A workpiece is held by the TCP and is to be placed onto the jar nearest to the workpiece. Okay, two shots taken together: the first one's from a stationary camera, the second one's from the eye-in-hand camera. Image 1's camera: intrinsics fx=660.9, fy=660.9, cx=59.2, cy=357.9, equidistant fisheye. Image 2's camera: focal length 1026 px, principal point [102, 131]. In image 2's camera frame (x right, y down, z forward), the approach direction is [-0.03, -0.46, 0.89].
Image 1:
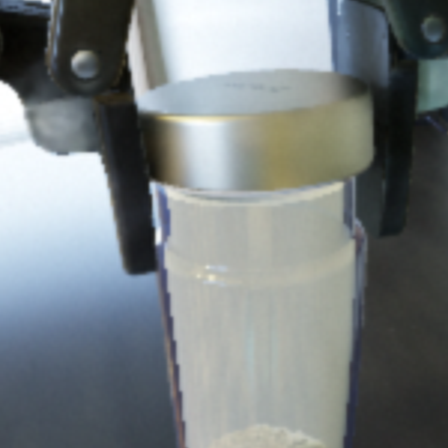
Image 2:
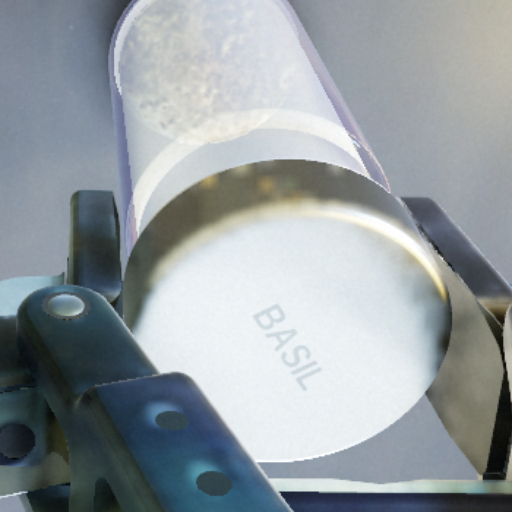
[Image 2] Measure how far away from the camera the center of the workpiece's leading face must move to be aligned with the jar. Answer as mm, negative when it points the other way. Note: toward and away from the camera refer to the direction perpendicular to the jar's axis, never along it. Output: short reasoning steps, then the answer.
Image 2: leading end at [272, 286], jar at [260, 237]
Image 1: leading end at [257, 157], jar at [257, 226]
Let g be the gap along the axis, d the offset away from image 2's camera, and s the offset to the right in image 2
s ≈ -0.5 mm
In image 2 it looks 7.4 mm out along the axis: 0.57 g + 0.82 d = 7.4
In image 1 it looks 13.2 mm out along the axis: 0.92 g + 0.32 d - 0.23 s = 13.2
Solving: g = 14.6 mm, d = -1.1 mm
Answer: +1.1

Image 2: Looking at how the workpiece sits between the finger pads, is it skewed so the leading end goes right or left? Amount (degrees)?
0 deg

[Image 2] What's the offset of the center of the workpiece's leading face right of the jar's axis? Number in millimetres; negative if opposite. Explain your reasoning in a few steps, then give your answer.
Leading end at [272, 286], jar at [260, 237]
Gap along the axis ≈ 14.7 mm
Pushed straight on, it lands at [256, 232]
Its miss has a component of 2.8 px left
Scale that way ≈ 6.25 px/mm
Offset = 2.8 / 6.25 = 0.4 mm
Answer: -0.4

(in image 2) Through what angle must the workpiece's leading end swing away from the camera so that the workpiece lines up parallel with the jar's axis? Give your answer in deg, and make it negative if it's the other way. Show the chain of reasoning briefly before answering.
Leading end at [272, 286]
10 mm back along its center line: [285, 329]
If it were straight, that would be at [285, 328]
The difference has a component of 1.0 px away from the camera
At about 5.65 px/mm, that's 1.0 / 5.65 = 0.2 mm
Its back end leans asin(0.2 / 10) = 1° that way, so its leading end points toward the camera
Answer: +1

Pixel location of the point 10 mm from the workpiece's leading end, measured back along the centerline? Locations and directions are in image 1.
[252, 107]

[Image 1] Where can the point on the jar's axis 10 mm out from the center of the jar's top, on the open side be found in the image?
[254, 179]

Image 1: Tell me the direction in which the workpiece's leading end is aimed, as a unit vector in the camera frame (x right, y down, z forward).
[0.20, 0.83, 0.52]

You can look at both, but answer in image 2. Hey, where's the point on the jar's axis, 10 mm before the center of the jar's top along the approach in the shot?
[271, 273]

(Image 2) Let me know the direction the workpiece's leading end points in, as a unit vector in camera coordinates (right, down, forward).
[-0.04, -0.47, 0.88]

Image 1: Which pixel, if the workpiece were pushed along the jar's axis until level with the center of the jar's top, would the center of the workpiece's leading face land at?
[262, 227]

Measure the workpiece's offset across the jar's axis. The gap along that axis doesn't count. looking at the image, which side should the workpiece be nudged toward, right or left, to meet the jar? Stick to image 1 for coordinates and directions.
left
